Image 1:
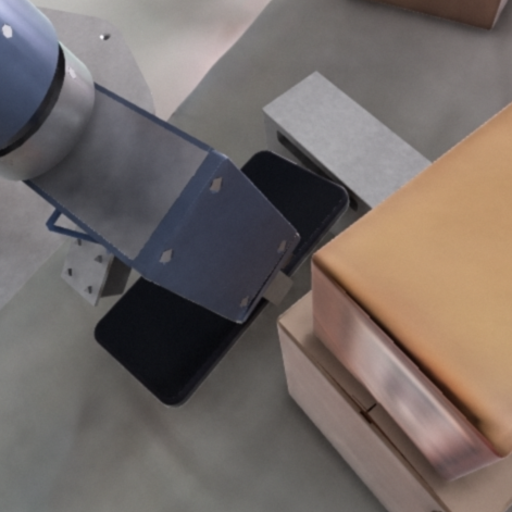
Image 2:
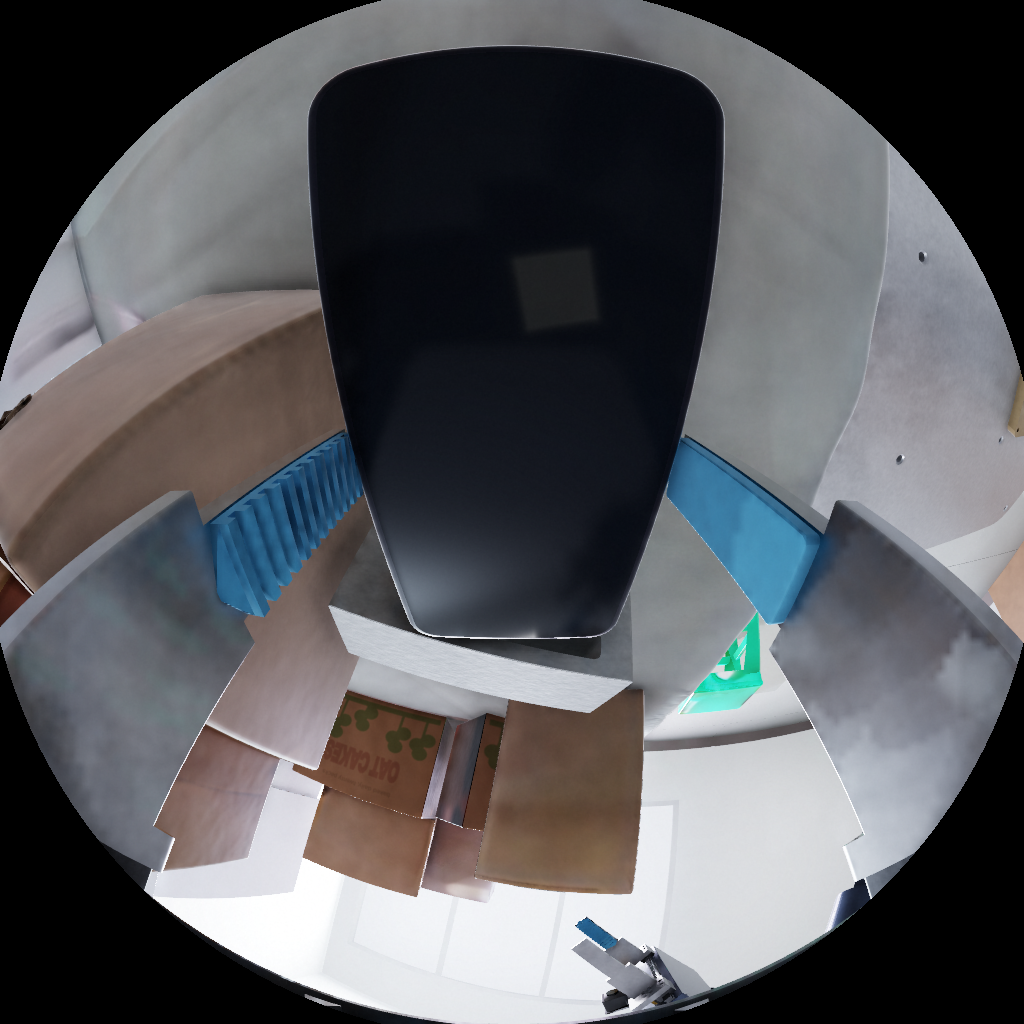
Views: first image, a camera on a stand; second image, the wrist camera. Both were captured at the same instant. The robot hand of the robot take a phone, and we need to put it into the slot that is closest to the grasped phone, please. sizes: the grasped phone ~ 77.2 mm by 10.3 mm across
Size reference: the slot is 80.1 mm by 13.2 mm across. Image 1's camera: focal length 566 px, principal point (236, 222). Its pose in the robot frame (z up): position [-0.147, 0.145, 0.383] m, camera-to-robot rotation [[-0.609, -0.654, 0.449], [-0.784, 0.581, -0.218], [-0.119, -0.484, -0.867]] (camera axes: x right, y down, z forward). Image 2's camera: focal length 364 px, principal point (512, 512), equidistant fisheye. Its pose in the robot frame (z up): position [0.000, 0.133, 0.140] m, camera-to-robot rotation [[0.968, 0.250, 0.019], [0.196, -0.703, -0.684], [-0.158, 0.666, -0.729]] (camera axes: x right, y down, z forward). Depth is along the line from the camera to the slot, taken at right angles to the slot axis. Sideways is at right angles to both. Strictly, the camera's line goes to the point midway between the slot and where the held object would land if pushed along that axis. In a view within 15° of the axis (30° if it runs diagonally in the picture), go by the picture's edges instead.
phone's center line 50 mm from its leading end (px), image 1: (258, 225)
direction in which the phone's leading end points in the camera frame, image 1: [0.64, -0.71, 0.28]
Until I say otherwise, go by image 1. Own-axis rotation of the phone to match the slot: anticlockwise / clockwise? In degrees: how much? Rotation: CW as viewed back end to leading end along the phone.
clockwise, 9°
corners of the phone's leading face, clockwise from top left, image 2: (428, 617), (597, 618), (600, 638), (425, 637)
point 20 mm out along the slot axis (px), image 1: (292, 186)
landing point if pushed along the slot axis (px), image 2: (509, 638)
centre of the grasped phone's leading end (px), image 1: (306, 171)
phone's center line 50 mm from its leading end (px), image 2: (514, 538)
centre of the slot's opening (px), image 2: (510, 627)
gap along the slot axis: 7 mm
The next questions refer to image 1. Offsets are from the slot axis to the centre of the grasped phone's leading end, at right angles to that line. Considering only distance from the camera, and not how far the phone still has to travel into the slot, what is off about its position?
It is too close to the camera
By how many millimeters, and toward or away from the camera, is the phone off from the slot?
4 mm toward the camera.
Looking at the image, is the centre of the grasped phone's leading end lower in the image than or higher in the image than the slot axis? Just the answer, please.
higher
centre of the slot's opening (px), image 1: (315, 169)
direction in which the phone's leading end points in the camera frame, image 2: [0.00, 0.76, 0.65]
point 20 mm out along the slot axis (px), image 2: (520, 602)
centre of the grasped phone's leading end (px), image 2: (513, 629)
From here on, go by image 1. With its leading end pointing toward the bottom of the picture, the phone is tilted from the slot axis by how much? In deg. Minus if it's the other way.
-11
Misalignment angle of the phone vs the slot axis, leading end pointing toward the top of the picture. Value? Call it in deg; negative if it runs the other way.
11
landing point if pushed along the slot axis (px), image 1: (314, 165)
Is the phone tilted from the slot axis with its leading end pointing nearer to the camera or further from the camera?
further
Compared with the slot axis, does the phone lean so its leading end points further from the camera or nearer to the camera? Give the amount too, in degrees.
further, 4°
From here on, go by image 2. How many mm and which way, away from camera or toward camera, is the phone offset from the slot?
5 mm toward the camera.
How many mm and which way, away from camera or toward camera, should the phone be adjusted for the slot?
5 mm away from the camera.
